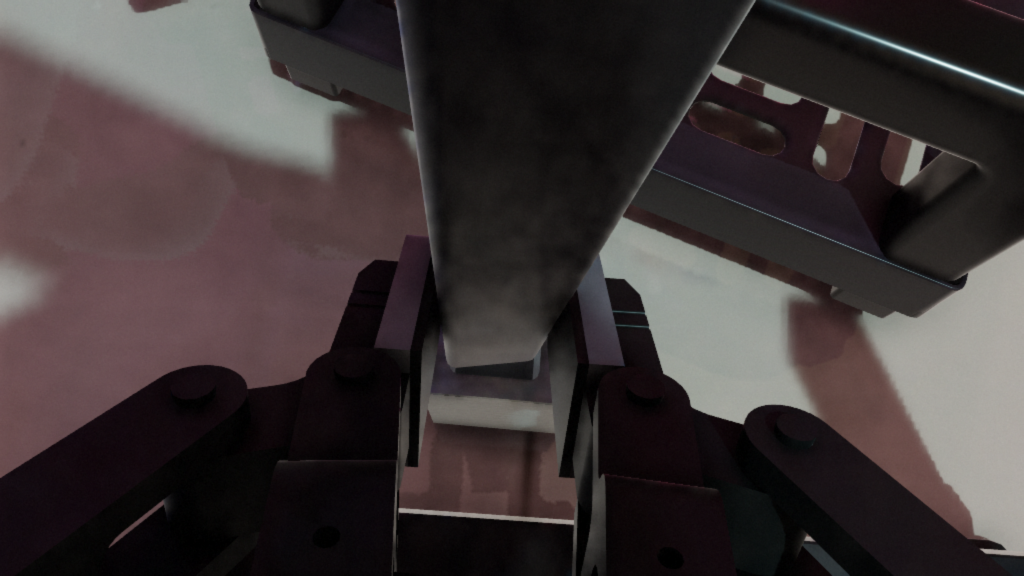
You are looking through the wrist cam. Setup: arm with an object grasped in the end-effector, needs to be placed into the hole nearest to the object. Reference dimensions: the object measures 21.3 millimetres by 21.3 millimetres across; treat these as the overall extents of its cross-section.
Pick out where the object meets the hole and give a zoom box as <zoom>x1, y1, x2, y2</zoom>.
<zoom>320, 160, 640, 480</zoom>
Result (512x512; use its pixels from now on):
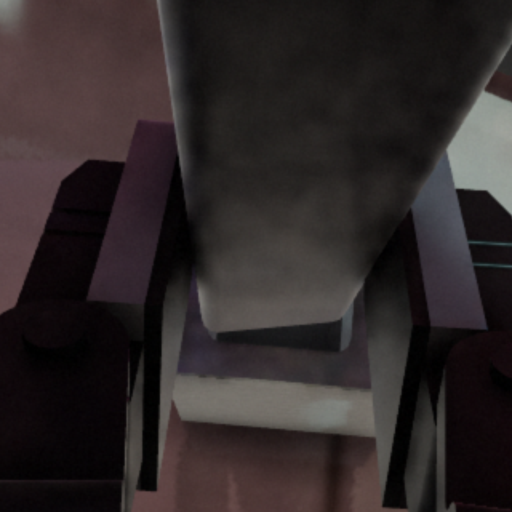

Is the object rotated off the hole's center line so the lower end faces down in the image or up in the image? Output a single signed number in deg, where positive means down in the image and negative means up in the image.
-4

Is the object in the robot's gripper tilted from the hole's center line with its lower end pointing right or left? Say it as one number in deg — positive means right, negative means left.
-1

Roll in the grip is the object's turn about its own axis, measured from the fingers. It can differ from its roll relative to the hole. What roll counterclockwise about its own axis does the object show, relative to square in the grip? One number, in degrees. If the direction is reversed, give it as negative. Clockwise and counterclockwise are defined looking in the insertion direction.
9

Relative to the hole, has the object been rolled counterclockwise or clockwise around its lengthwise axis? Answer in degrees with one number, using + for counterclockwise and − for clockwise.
11

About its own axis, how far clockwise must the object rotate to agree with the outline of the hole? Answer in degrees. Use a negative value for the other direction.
11

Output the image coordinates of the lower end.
[269, 256]

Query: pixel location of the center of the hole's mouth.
[284, 277]

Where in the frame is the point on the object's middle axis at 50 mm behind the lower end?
[284, 165]

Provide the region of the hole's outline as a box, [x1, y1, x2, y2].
[205, 203, 359, 353]

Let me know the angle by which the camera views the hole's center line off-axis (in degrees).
15°

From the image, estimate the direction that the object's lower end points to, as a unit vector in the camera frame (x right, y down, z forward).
[-0.06, 0.24, 0.97]

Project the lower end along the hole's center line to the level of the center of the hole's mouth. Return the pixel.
[268, 274]

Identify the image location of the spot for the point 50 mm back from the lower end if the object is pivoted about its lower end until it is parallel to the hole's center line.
[274, 131]

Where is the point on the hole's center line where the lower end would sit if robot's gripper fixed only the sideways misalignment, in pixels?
[285, 259]
